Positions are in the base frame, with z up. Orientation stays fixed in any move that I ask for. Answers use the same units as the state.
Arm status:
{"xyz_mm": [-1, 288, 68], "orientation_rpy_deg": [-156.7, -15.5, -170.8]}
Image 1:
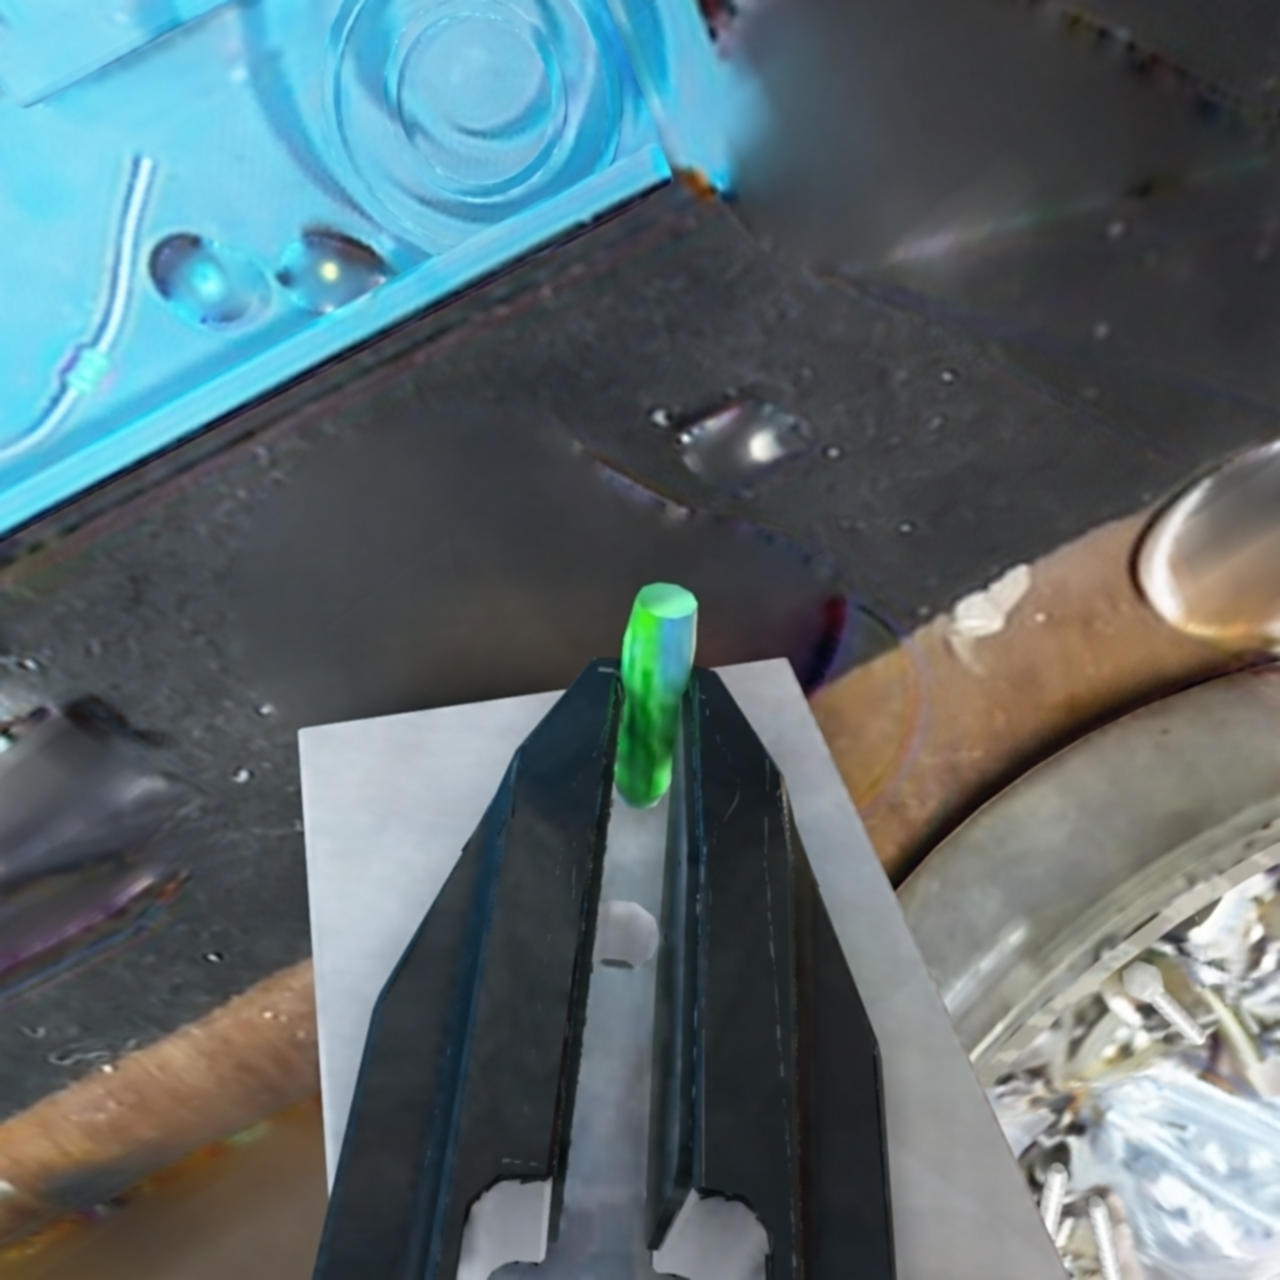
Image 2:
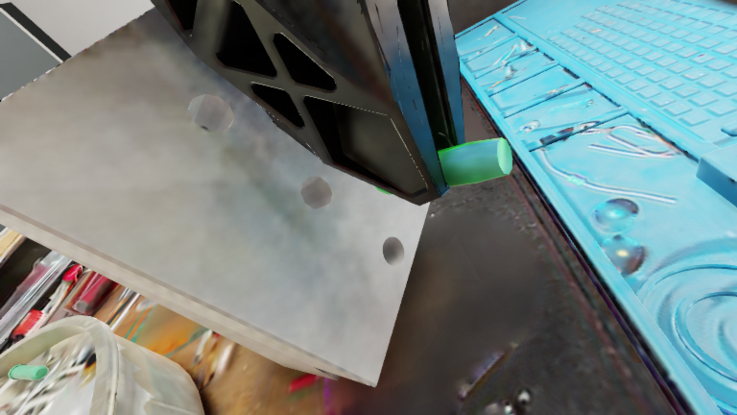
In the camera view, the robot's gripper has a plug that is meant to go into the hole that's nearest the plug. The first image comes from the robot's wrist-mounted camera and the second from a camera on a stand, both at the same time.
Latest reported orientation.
[-156.7, -15.5, -170.8]

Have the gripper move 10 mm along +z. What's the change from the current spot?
[0, 0, 10]
